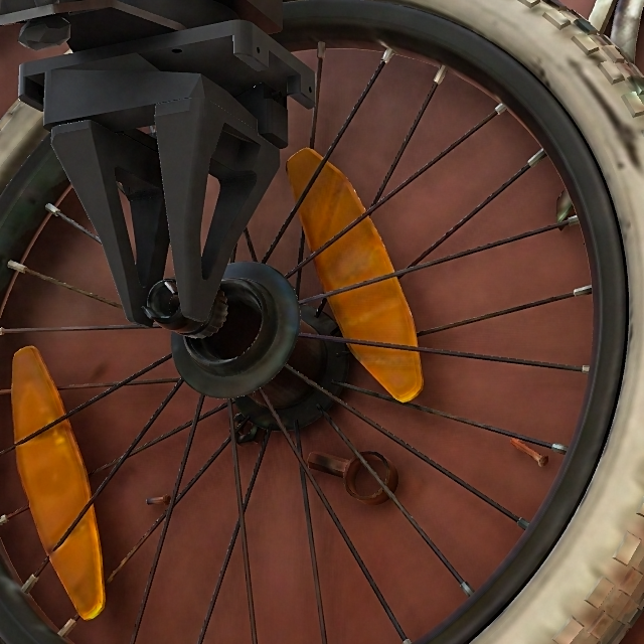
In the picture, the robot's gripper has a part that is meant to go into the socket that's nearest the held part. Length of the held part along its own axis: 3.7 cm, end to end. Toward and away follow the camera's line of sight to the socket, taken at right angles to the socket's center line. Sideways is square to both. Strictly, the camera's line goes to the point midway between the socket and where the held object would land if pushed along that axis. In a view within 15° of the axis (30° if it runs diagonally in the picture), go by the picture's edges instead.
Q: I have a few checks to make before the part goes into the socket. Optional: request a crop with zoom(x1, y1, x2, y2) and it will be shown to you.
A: zoom(110, 230, 300, 420)
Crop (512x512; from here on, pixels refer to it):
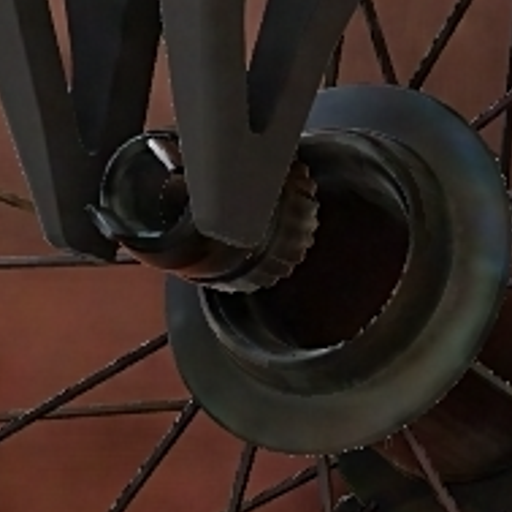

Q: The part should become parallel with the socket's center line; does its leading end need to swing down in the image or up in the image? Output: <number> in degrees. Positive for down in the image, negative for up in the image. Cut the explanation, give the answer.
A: 11

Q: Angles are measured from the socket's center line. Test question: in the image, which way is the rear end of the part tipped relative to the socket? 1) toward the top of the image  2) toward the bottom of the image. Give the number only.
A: 2

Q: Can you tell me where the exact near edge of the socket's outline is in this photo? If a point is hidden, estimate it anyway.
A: (385, 301)

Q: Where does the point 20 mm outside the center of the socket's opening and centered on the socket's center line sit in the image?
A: (243, 200)

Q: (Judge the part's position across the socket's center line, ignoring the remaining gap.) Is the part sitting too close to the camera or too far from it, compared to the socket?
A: Too far

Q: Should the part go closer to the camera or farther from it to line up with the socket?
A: Closer

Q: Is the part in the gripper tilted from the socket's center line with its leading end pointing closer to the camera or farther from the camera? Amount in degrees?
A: farther, 9 degrees

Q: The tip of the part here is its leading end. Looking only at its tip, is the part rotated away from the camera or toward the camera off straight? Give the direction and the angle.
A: Away from the camera, 9°

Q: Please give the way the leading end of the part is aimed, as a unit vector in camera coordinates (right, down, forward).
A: [0.41, 0.09, 0.91]

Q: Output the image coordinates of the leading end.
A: (255, 214)

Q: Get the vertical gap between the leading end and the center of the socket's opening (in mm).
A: 8.0 mm

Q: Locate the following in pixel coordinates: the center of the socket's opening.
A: (307, 246)

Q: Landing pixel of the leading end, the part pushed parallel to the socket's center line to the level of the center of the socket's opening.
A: (280, 232)

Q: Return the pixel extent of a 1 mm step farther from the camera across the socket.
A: 5.5
